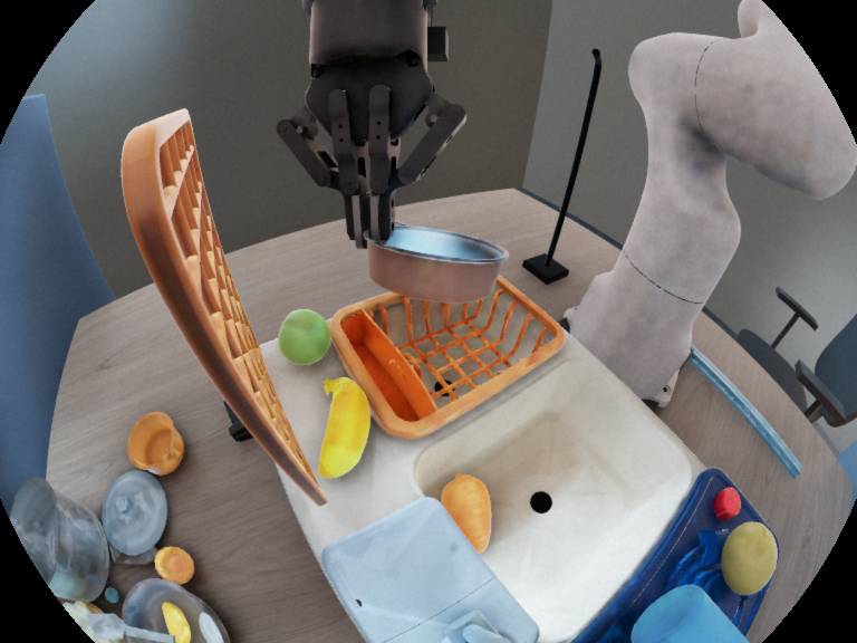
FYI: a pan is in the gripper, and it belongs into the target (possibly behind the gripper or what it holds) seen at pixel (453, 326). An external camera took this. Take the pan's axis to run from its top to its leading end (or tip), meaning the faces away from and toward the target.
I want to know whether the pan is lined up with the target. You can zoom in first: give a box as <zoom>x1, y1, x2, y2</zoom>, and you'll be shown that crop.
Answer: <zoom>260, 160, 650, 550</zoom>
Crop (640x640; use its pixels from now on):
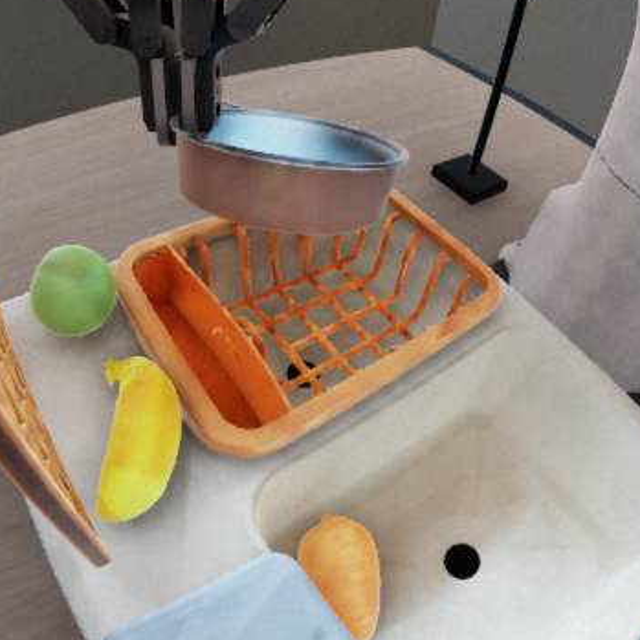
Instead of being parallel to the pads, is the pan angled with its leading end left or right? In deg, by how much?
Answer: 7 degrees left
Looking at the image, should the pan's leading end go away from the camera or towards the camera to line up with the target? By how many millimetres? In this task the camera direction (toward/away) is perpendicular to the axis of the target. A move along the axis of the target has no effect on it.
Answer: 13.3 mm towards
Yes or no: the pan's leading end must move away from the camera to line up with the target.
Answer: no
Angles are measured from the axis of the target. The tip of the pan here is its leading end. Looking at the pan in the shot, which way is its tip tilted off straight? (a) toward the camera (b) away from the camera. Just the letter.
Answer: a
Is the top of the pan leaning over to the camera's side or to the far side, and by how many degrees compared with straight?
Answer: To the far side, 19 degrees.
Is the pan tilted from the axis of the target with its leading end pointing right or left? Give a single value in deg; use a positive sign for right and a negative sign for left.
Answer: -3
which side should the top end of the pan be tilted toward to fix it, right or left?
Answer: left
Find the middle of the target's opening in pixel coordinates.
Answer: (318, 273)
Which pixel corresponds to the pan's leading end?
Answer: (280, 198)
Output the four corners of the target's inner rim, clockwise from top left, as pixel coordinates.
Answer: (122, 258), (365, 174), (501, 287), (236, 439)
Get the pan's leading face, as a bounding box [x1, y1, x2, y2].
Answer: [180, 169, 379, 238]
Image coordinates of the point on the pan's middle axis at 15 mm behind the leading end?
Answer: (285, 164)
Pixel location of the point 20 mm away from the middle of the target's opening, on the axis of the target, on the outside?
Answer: (323, 240)
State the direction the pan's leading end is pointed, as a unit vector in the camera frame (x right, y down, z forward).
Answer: [-0.14, 0.90, 0.42]
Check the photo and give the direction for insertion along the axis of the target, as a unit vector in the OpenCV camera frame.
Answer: [-0.06, 0.72, 0.69]
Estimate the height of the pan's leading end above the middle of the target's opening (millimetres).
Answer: 29.2
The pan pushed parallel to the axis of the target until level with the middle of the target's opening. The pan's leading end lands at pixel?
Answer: (275, 248)
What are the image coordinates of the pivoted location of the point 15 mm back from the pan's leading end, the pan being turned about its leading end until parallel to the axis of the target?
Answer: (282, 168)
